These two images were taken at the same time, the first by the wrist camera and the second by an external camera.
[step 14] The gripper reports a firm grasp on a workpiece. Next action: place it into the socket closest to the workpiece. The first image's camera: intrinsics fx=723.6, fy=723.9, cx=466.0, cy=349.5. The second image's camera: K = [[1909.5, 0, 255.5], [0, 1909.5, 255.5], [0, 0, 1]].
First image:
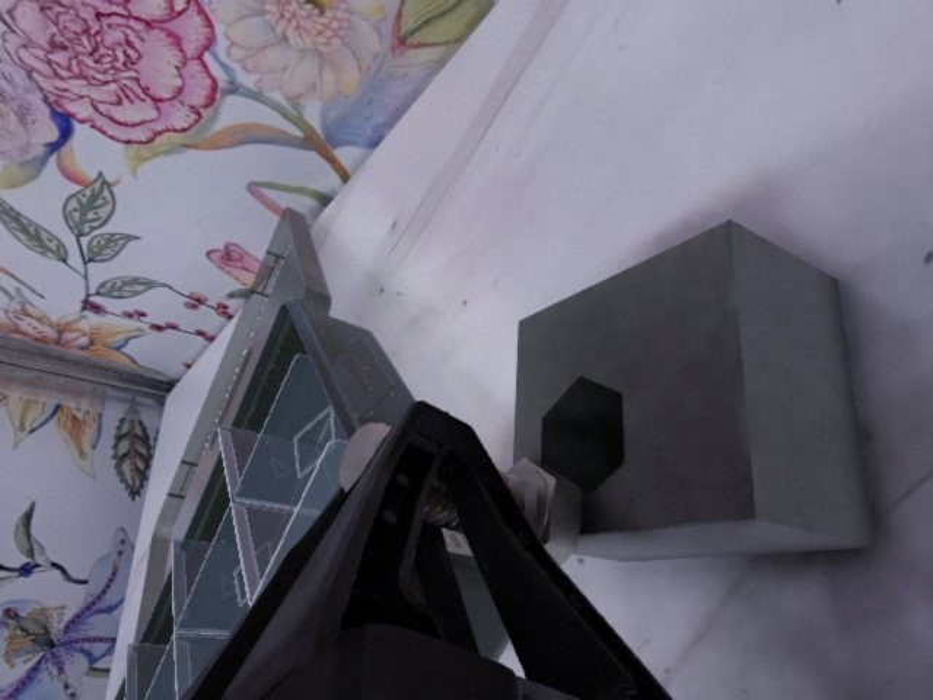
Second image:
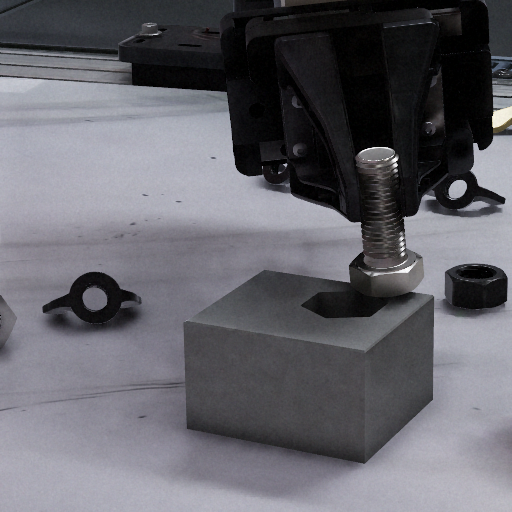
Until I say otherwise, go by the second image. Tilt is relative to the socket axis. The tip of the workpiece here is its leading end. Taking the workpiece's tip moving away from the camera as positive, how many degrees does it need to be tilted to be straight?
-6°
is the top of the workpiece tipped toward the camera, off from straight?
yes
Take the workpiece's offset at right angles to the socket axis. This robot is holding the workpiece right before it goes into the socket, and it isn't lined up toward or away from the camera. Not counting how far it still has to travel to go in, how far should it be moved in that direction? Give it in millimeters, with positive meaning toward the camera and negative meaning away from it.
+14 mm
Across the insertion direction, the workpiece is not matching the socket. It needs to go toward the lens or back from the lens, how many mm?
Toward the lens, 14 mm.
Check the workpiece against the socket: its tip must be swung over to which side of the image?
Left
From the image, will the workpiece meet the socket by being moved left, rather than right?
Yes
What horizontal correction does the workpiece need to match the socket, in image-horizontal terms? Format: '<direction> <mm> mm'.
left 15 mm
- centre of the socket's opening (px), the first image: (579, 438)
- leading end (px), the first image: (545, 525)
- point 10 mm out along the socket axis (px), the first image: (546, 429)
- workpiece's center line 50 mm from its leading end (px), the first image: (357, 456)
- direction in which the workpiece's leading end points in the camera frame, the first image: [0.78, 0.38, 0.49]
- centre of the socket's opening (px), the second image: (344, 304)
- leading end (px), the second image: (387, 284)
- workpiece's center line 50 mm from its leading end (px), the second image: (376, 154)
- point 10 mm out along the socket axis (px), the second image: (344, 277)
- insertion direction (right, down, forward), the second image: [0.02, 0.95, 0.32]
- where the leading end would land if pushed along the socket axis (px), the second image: (387, 290)
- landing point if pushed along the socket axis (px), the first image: (554, 526)
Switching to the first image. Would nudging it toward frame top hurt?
No
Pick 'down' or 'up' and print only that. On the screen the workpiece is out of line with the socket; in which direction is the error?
down
